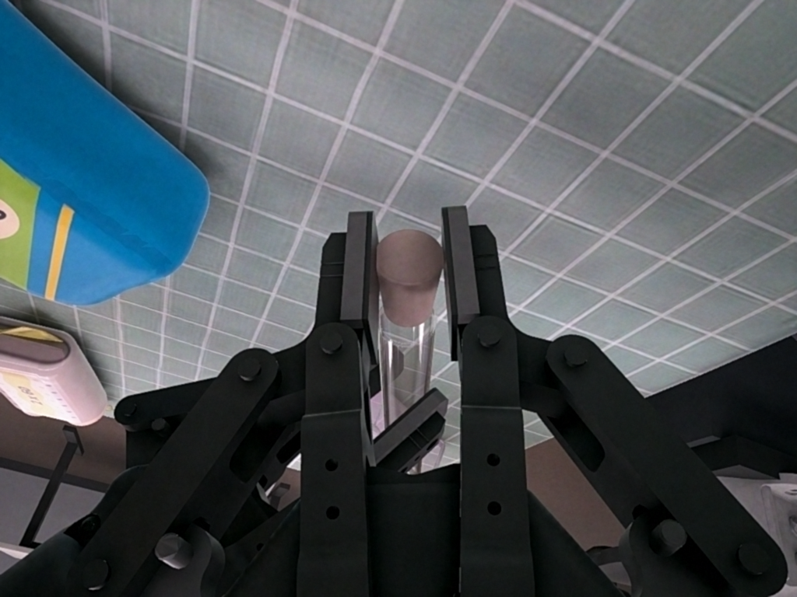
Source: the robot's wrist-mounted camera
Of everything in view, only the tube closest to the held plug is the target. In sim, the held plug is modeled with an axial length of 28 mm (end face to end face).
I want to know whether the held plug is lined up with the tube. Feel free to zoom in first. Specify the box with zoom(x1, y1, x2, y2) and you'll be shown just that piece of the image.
zoom(330, 250, 460, 380)
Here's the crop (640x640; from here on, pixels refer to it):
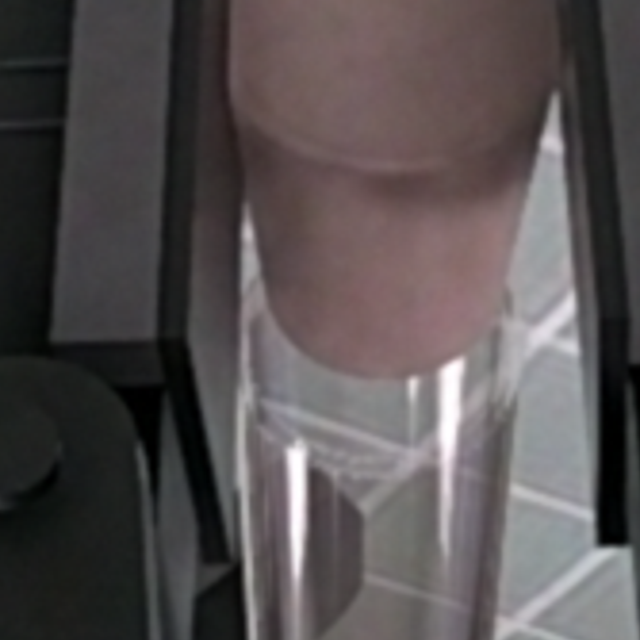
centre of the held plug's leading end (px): [383, 281]
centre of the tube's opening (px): [377, 338]
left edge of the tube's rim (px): [246, 335]
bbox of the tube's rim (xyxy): [246, 226, 508, 454]
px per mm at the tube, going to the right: 15.5
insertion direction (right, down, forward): [0.00, 0.52, 0.85]
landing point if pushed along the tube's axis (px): [382, 300]
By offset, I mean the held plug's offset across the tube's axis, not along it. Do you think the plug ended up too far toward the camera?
No
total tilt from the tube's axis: 0.8 degrees
